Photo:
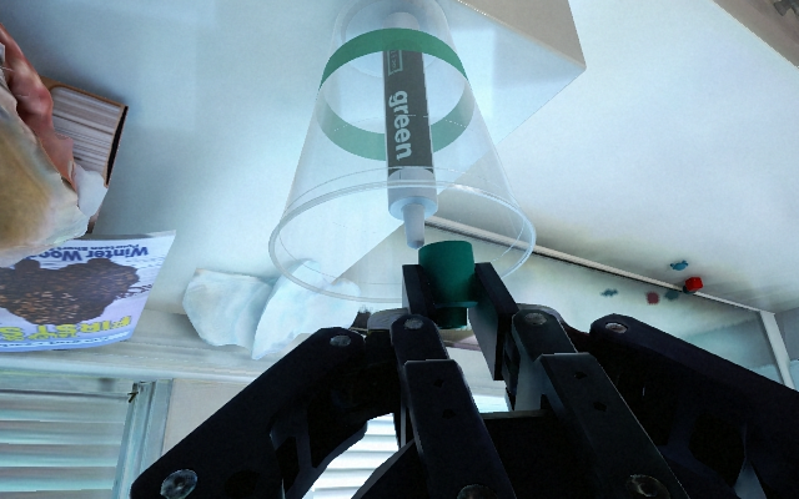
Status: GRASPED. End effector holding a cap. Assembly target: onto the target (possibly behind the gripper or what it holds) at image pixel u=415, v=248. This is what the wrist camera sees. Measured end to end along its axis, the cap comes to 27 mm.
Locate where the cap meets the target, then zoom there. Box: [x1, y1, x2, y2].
[370, 210, 500, 340]
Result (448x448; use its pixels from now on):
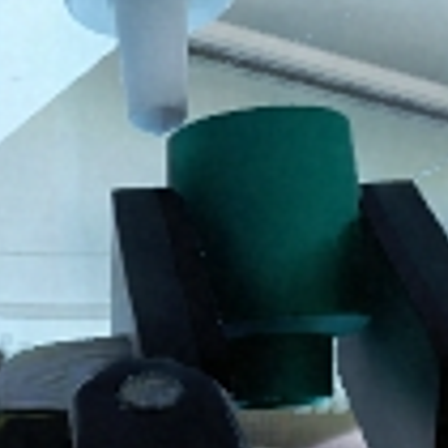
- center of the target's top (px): (158, 131)
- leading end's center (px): (256, 127)
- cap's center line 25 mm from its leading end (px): (277, 380)
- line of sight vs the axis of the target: 63 degrees
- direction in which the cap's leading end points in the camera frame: [-0.05, -0.96, 0.27]
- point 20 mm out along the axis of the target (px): (170, 318)
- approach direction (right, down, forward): [-0.04, -0.89, 0.45]
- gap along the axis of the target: 1.5 mm
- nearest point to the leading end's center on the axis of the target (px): (159, 144)
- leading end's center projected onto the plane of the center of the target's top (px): (255, 114)

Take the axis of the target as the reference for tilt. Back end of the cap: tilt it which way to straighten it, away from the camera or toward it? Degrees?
Toward the camera, 11°

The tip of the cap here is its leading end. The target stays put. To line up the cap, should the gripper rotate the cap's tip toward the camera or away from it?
Rotate the tip 11° away from the camera.
